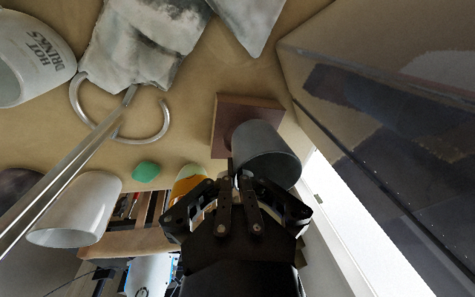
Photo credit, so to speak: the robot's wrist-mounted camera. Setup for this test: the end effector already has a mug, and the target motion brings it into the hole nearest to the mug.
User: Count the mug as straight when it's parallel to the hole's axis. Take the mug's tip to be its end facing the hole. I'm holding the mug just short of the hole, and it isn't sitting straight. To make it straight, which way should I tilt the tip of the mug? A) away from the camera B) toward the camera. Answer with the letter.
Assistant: B
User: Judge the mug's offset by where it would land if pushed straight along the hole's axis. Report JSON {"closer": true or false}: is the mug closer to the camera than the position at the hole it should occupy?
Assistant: {"closer": true}
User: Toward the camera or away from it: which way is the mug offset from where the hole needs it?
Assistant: Toward
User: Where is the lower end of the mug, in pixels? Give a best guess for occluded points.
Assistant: [253, 139]
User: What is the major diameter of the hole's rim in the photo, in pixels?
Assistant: 45
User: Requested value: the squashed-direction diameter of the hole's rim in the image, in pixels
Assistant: 35
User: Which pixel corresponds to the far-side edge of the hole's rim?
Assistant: [251, 152]
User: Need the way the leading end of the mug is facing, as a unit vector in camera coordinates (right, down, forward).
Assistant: [-0.11, -0.60, 0.79]
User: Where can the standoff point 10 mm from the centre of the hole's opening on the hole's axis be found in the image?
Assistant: [246, 141]
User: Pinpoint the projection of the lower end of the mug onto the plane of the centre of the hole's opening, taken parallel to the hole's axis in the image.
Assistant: [250, 132]
